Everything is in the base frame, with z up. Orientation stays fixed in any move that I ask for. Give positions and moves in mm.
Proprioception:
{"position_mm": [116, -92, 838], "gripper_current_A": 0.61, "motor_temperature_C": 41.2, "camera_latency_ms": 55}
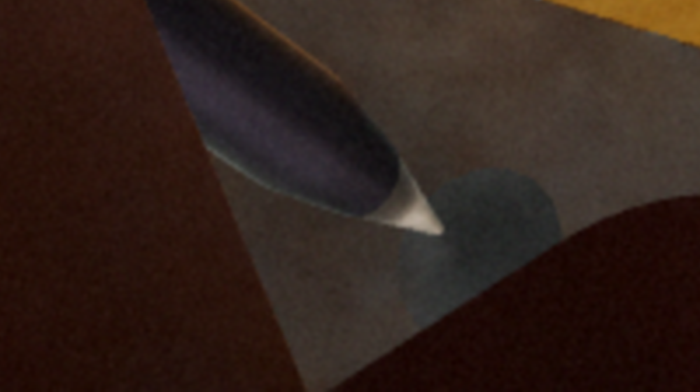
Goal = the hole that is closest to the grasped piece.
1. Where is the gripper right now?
[116, -92, 838]
